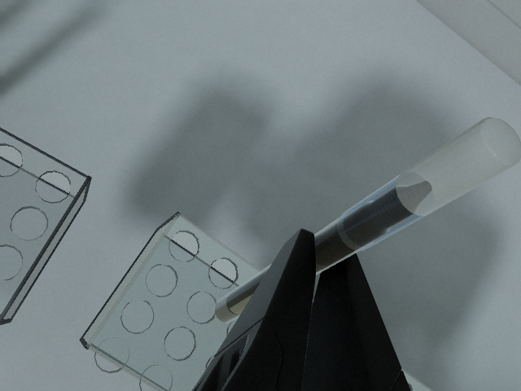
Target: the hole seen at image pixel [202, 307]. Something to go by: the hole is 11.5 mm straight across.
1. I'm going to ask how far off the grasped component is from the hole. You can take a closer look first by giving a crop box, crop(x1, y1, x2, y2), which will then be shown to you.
crop(170, 270, 270, 370)
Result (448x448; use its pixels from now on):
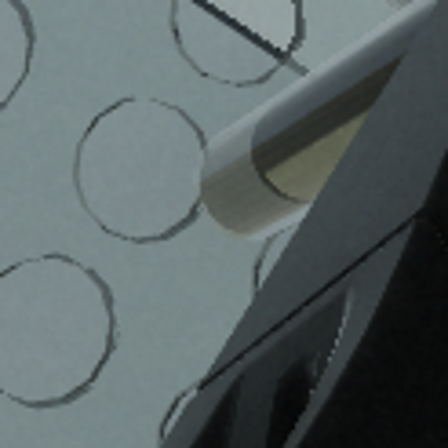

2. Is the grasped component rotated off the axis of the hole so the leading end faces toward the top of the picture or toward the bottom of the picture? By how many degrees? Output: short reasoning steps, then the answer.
Leading end at (245, 184)
20 mm back along its center line: (340, 126)
If it were straight, that would be at (318, 184)
The difference has a component of 58.0 px toward the top of the picture
At about 13.29 px/mm, that's 58.0 / 13.29 = 4.4 mm
Its rear end leans asin(4.4 / 20) = 13° that way, so its leading end points toward the bottom of the picture
So: down, 13°

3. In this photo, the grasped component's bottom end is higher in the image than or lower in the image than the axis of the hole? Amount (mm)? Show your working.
Leading end at (245, 184), hole at (145, 168)
Gap along the axis ≈ 5.4 mm
Pushed straight in, it lands at (227, 185)
Its miss has a component of 16.2 px toward the bottom of the picture
Scale that way ≈ 11.91 px/mm
Offset = 16.2 / 11.91 = 1.4 mm
So: lower, 1.4 mm

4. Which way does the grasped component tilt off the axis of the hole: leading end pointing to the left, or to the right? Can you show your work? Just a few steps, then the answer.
Leading end at (245, 184)
20 mm back along its center line: (340, 126)
If it were straight, that would be at (318, 184)
The difference has a component of 23.6 px to the right
At about 12.36 px/mm, that's 23.6 / 12.36 = 1.9 mm
Its rear end leans asin(1.9 / 20) = 5° that way, so its leading end points to the left
So: left

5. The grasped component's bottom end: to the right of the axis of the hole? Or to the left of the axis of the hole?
right

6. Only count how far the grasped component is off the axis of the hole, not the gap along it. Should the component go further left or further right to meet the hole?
left
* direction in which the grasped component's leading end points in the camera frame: [-0.42, 0.41, 0.81]
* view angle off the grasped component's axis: 25°
